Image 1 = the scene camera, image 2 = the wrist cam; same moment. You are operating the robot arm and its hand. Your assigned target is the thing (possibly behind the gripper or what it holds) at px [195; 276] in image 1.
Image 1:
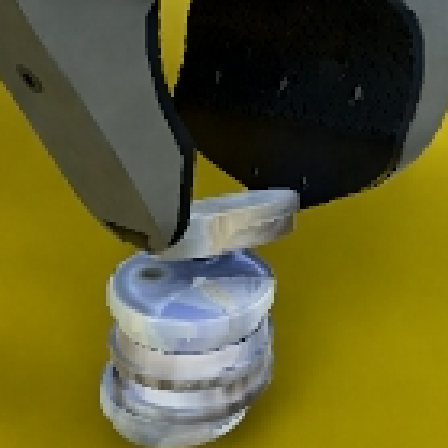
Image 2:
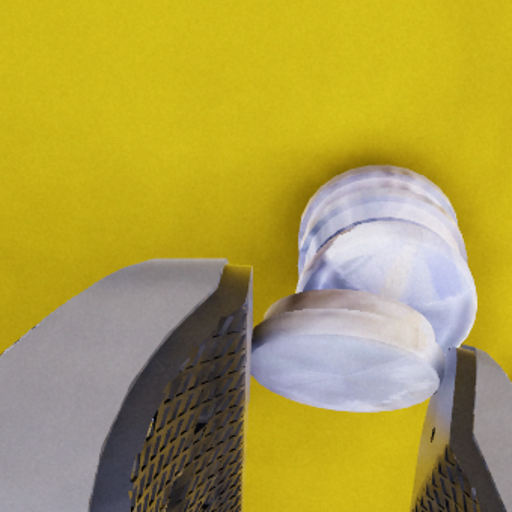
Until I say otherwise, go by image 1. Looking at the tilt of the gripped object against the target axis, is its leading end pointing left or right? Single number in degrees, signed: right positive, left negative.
13
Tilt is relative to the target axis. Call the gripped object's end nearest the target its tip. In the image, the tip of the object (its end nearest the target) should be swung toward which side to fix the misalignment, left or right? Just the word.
left
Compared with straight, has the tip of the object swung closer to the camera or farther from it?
closer
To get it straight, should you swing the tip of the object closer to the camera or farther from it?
farther
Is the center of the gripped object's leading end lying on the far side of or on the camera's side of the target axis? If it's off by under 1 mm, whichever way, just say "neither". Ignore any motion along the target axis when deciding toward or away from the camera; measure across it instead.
far side
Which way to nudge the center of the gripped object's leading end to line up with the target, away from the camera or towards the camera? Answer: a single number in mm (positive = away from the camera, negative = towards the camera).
-3.3
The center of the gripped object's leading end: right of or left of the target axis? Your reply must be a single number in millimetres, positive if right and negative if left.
4.2
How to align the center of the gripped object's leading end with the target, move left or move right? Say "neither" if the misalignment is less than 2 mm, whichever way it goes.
left
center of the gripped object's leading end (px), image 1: (224, 241)
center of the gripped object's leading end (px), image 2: (348, 332)
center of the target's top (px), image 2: (386, 314)
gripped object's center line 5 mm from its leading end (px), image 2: (344, 366)
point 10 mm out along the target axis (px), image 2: (388, 362)
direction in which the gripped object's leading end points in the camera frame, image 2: [0.08, -0.85, 0.53]
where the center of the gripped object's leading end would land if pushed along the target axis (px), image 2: (348, 309)
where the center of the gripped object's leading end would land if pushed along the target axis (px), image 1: (222, 266)
